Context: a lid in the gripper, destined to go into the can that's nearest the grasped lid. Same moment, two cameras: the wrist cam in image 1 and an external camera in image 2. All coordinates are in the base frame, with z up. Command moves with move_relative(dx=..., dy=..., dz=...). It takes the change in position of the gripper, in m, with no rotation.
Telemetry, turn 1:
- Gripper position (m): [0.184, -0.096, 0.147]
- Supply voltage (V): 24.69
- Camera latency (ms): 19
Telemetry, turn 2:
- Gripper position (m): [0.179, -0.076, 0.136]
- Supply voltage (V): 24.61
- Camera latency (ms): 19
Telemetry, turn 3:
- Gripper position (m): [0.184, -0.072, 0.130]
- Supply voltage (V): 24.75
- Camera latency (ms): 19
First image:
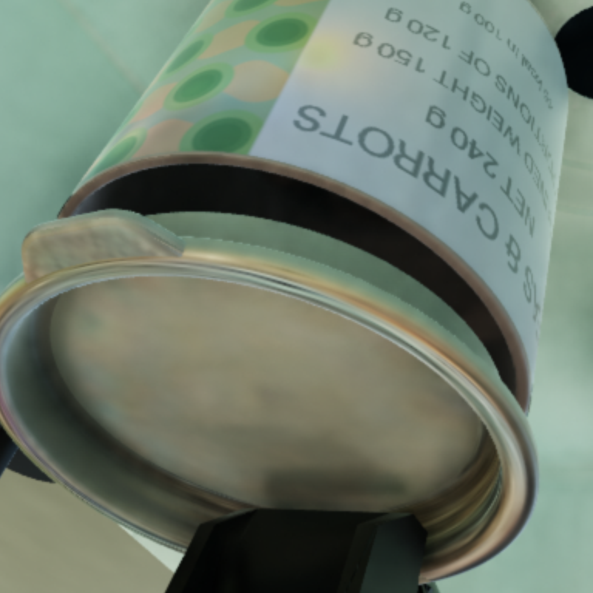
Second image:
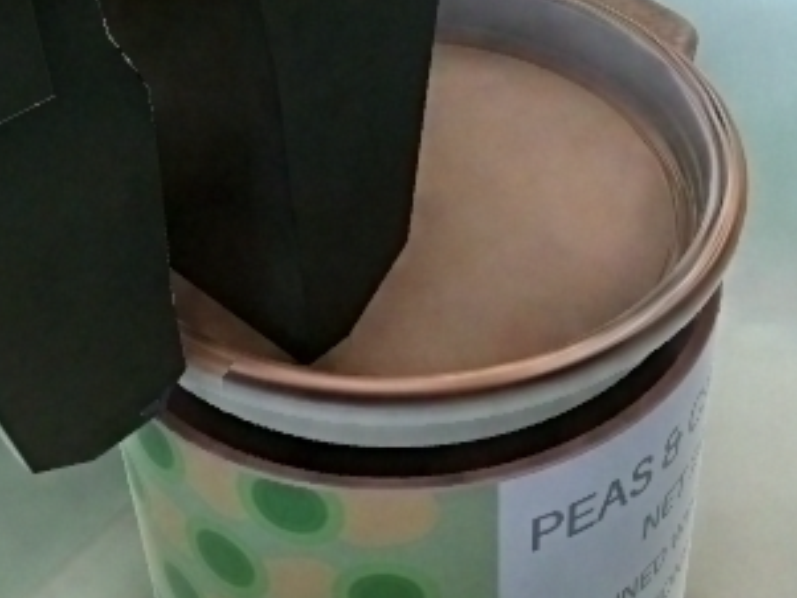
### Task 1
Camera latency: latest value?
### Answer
19 ms
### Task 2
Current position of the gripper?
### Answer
[0.184, -0.072, 0.130]
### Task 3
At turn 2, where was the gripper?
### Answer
[0.179, -0.076, 0.136]
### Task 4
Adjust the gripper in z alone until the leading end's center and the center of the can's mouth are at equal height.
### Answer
move_relative(dx=0.000, dy=0.000, dz=-0.005)
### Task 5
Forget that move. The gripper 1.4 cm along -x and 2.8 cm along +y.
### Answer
move_relative(dx=-0.014, dy=0.028, dz=0.000)
